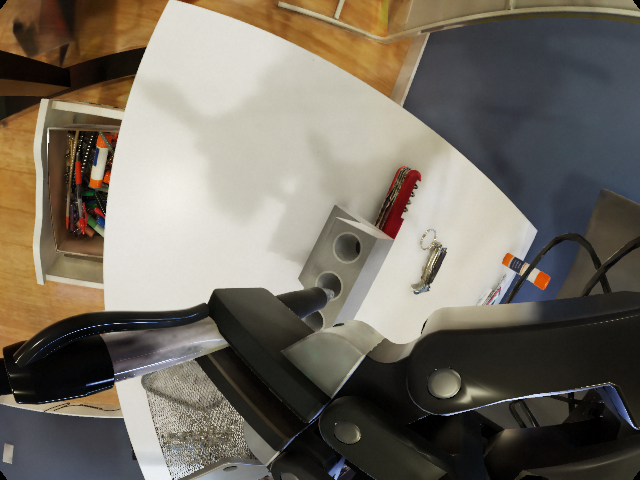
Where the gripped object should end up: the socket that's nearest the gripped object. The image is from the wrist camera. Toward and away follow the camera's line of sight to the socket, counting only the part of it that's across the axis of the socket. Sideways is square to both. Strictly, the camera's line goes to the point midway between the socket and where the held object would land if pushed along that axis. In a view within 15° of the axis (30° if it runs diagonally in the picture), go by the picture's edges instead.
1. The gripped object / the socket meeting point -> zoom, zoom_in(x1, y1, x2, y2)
zoom_in(270, 210, 370, 310)
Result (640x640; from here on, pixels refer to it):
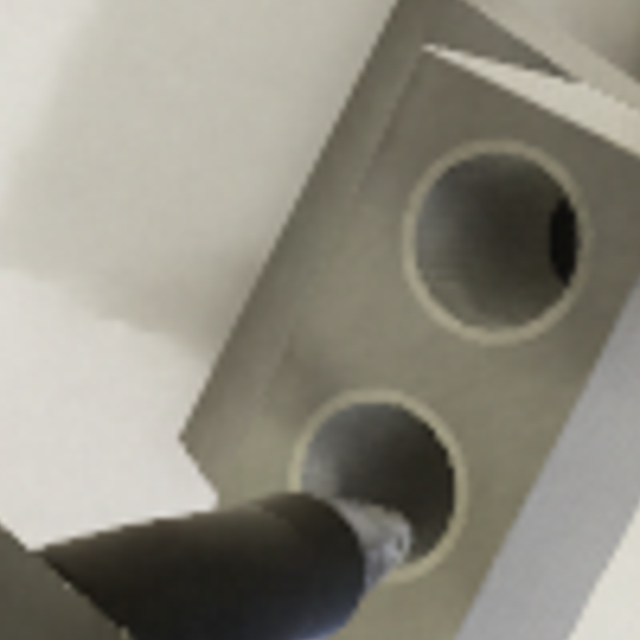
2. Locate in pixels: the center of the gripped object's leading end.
[388, 534]
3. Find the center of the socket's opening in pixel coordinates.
[377, 486]
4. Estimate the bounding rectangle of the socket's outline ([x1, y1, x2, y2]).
[301, 401, 455, 570]
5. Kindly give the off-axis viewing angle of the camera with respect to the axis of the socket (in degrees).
27°
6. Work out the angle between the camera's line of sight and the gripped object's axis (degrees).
22°
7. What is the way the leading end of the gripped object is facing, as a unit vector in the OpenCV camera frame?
[0.38, 0.06, 0.92]
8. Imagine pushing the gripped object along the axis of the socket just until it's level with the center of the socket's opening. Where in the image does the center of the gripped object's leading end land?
[391, 533]
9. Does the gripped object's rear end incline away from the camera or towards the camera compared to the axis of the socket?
Towards
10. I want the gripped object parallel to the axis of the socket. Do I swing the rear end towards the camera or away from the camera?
Away
